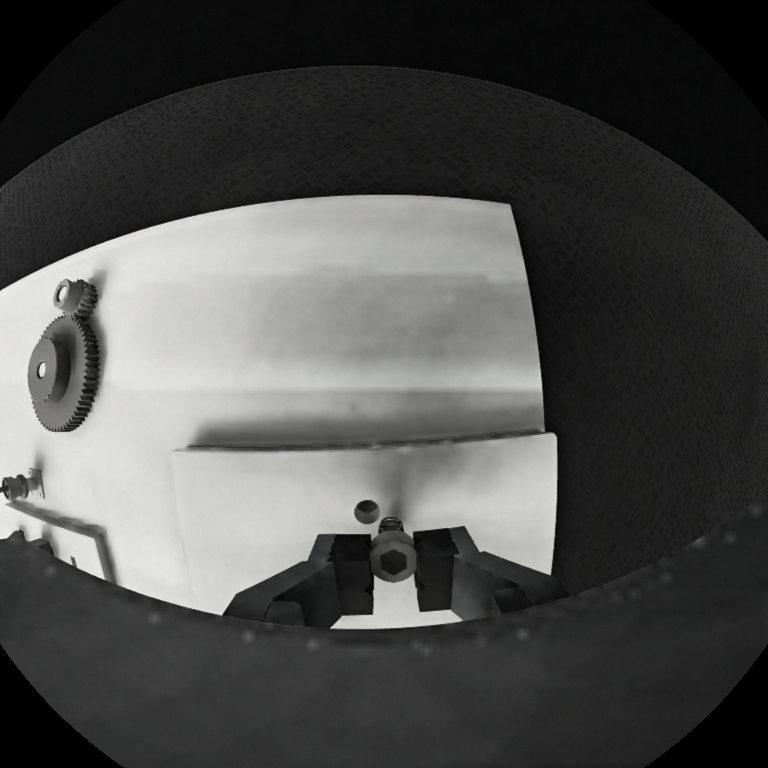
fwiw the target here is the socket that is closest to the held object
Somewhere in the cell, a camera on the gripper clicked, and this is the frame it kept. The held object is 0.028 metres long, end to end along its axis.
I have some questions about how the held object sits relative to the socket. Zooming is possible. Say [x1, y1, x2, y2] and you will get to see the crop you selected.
[330, 470, 460, 600]
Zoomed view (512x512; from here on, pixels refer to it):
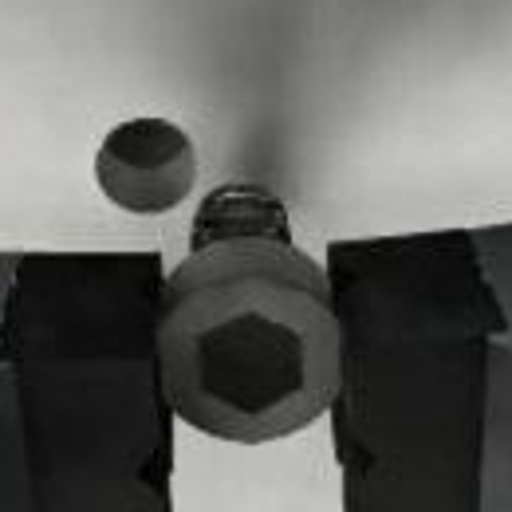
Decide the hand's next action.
Tilt the held object's back end 3° right, pivoting on its leading end. Shift the held object 7 mm left and 5 mm toward the camera. Then guide it straight in.
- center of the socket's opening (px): (147, 166)
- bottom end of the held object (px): (239, 224)
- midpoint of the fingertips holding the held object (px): (247, 317)
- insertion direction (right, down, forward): [-0.06, 0.10, 0.99]
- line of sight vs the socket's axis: 17°
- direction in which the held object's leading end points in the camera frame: [-0.01, 0.11, 0.99]
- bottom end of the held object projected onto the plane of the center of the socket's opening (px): (235, 208)
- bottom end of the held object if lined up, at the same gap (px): (147, 180)
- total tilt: 3°
